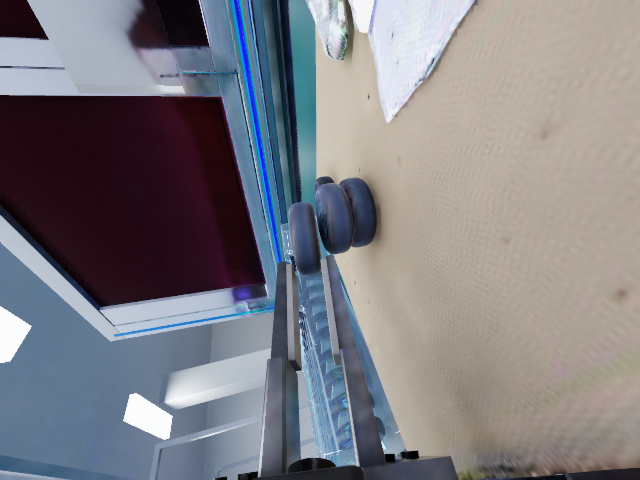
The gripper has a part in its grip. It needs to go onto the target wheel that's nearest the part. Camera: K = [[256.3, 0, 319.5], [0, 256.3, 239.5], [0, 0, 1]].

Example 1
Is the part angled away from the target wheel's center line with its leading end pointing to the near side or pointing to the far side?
near side

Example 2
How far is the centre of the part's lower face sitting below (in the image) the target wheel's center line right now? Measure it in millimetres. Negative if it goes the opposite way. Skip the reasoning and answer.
9

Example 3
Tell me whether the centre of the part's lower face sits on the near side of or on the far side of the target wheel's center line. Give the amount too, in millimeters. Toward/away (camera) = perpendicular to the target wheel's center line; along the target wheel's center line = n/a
Can't tell exactly from this view: probably between 14 mm to the near side and 0 mm. I'd look again from closer, or from another side.

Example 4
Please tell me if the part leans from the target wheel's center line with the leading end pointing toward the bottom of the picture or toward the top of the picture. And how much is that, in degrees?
down, 1.3°

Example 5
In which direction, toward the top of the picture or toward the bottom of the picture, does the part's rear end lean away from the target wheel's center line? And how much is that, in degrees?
up, 1.3°

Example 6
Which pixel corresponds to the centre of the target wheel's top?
x=321, y=220

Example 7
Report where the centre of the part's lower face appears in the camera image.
x=318, y=236

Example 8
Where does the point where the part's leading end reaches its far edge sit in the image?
x=318, y=236

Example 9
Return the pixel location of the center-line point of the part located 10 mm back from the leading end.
x=301, y=239

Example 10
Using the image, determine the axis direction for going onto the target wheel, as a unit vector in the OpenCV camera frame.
[0.97, -0.17, 0.17]

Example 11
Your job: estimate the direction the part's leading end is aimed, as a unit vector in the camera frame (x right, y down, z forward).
[0.99, -0.15, -0.01]

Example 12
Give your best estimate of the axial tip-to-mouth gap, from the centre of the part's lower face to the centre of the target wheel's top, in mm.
4 mm

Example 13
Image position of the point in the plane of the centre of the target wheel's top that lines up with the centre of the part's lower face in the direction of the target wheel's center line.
x=325, y=235

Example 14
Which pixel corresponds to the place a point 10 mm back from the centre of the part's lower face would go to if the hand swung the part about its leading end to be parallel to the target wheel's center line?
x=301, y=239

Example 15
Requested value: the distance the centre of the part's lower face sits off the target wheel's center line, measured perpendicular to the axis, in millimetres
10 mm
